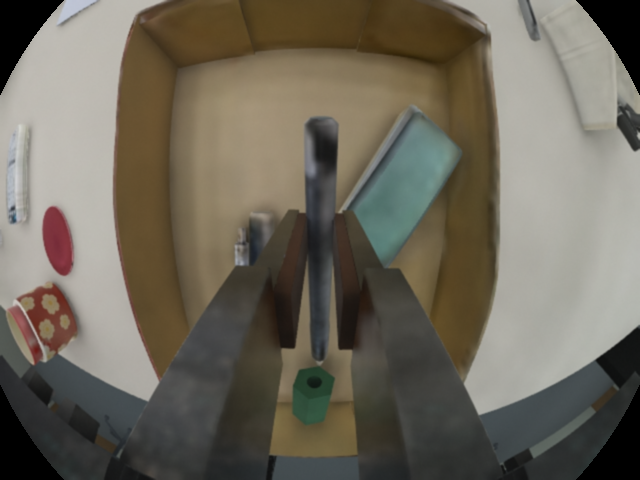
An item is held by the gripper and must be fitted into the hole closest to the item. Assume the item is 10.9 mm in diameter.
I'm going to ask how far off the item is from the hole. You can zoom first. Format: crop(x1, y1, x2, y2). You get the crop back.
crop(280, 310, 380, 410)
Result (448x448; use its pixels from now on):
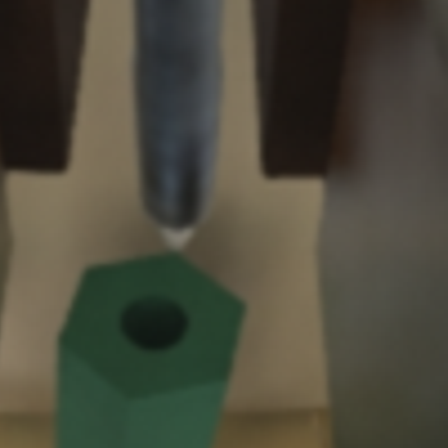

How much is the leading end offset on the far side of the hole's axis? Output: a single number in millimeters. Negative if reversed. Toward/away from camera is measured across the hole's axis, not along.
3.8

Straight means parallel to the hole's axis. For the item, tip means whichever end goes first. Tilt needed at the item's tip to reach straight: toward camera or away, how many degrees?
Toward, 15°

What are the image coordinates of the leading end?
(176, 248)

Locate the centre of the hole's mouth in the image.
(154, 322)

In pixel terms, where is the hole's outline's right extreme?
(187, 327)

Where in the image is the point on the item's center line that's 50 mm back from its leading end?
(177, 102)

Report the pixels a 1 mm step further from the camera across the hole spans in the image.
4.7

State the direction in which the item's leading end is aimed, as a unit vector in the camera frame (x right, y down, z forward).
[0.00, 0.78, 0.62]

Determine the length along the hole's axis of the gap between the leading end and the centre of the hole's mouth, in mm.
18.1 mm

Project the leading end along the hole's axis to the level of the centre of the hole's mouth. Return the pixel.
(167, 306)
